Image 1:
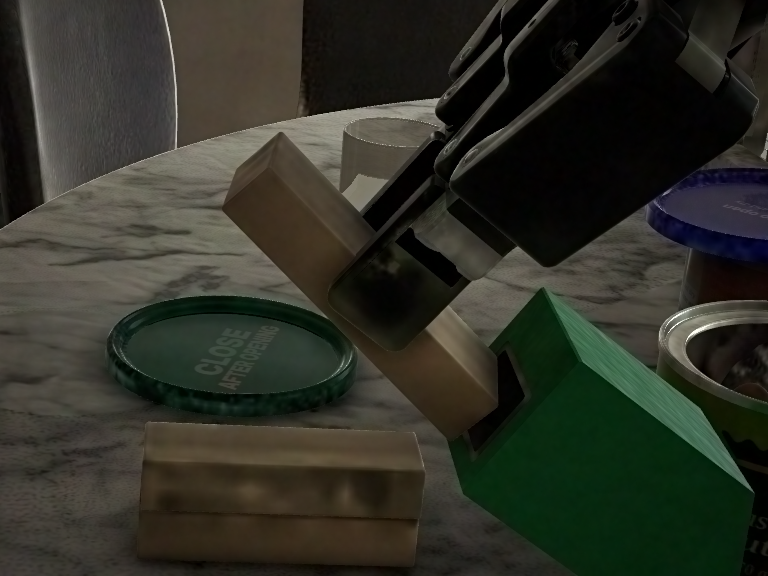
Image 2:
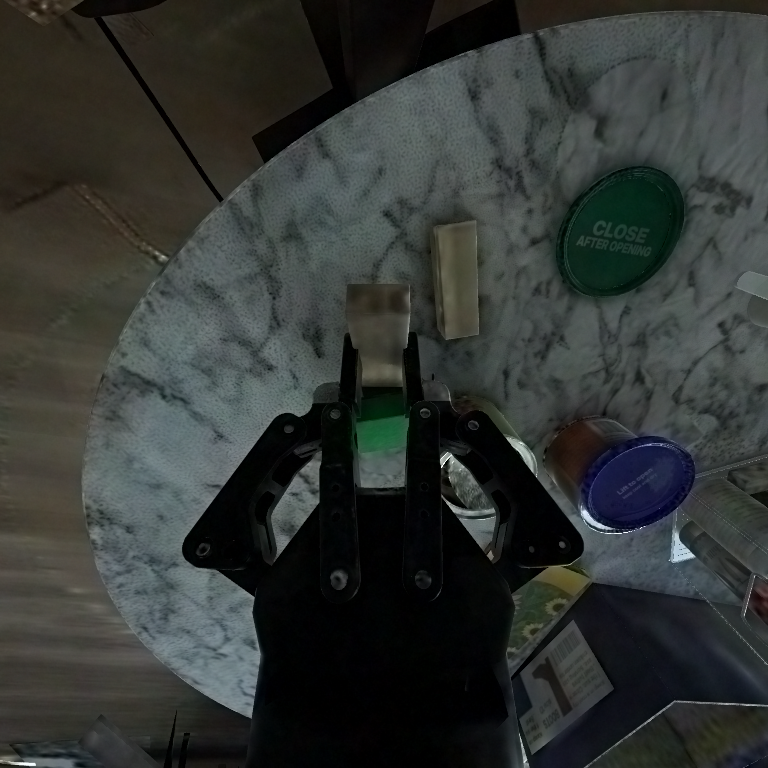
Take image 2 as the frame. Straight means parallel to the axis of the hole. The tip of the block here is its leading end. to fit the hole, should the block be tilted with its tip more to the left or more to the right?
right

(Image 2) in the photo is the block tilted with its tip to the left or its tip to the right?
left

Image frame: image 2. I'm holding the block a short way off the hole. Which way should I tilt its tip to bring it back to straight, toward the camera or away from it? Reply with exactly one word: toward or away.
toward

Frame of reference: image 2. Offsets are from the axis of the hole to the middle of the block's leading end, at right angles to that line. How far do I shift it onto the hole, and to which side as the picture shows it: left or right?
2.4 mm to the left

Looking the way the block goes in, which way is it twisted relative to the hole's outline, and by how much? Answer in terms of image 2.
Clockwise, 8°

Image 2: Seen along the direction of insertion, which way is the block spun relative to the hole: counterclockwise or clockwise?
It's spun clockwise.

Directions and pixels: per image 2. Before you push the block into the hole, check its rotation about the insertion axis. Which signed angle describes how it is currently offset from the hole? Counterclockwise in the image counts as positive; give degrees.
-8°

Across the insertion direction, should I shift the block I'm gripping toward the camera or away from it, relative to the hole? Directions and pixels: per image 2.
I should shift it toward the camera.

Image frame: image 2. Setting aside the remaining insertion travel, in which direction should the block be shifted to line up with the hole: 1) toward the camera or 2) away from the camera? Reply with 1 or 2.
1

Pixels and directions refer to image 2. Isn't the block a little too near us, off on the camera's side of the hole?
No
